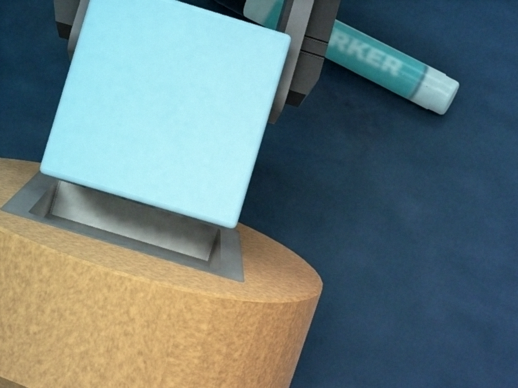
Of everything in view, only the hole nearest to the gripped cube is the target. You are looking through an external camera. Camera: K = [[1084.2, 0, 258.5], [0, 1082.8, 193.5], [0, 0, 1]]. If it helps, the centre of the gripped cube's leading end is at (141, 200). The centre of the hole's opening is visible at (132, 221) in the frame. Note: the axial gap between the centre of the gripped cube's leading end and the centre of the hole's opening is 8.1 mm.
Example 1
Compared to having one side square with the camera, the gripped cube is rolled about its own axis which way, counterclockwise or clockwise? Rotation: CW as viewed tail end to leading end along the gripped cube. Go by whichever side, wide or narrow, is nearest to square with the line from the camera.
clockwise
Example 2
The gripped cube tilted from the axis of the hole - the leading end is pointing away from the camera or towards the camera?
towards
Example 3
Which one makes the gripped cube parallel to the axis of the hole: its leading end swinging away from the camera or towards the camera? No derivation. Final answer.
away
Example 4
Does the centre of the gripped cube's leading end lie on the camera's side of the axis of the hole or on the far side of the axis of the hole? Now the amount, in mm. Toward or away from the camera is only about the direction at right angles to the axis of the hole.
8.9 mm to the camera's side
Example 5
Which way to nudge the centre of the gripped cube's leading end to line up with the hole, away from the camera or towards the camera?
away
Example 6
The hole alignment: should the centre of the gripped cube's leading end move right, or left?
left
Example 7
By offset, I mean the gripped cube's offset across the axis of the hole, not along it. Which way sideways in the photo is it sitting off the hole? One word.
right
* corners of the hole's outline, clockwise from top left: (56, 179), (220, 228), (221, 270), (27, 212)
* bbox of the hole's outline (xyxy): [27, 179, 221, 270]
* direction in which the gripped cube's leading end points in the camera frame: [-0.28, 0.96, -0.02]
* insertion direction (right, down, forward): [-0.30, 0.94, 0.16]
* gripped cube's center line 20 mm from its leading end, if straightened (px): (163, 129)
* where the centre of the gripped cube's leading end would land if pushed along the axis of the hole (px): (132, 229)
